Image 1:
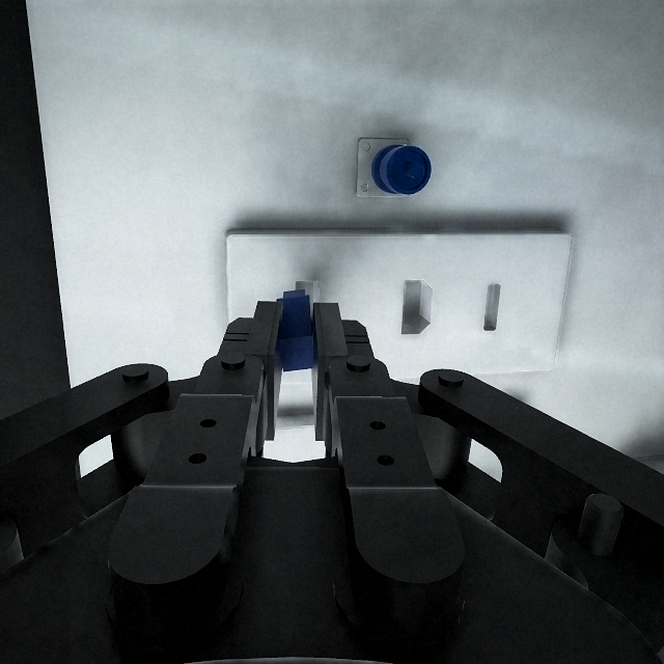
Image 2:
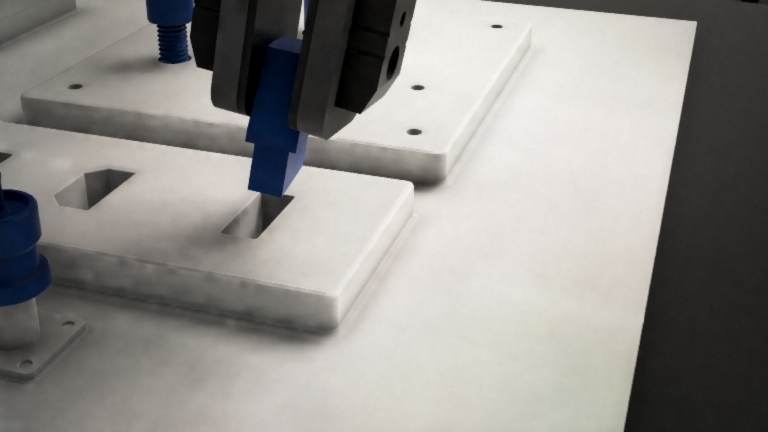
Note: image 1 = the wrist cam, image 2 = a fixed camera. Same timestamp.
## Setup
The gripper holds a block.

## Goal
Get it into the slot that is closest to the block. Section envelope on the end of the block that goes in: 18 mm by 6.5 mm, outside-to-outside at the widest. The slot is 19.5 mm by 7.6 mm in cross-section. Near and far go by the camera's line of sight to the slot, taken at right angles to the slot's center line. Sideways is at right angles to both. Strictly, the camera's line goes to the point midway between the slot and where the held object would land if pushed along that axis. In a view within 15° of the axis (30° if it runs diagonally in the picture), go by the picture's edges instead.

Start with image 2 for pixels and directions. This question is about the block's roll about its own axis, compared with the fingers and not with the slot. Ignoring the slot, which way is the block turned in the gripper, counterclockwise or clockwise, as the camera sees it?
It's turned counterclockwise in the gripper.
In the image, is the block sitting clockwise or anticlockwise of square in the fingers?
anticlockwise
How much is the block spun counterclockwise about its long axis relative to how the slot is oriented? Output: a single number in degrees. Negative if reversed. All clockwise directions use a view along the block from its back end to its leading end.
9
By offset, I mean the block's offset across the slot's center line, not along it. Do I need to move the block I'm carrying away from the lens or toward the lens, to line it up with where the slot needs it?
I need to move it away from the lens.
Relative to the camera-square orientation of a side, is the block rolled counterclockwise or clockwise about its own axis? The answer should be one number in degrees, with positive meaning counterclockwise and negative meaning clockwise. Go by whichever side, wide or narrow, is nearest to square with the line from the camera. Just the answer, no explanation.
-11
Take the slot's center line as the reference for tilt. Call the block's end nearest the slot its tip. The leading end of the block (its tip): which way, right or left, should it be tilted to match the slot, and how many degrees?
Right, 10°
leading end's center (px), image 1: [298, 318]
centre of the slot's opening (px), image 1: [306, 311]
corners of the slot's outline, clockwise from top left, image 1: [295, 281], [319, 280], [318, 339], [295, 340]
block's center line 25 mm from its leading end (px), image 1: [297, 352]
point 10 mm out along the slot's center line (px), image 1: [312, 319]
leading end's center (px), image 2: [276, 176]
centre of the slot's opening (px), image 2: [258, 213]
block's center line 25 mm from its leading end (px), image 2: [297, 51]
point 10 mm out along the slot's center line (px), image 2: [256, 167]
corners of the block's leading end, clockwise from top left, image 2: [271, 157], [303, 165], [281, 197], [247, 189]
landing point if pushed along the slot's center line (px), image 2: [277, 217]
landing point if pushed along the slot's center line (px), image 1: [294, 310]
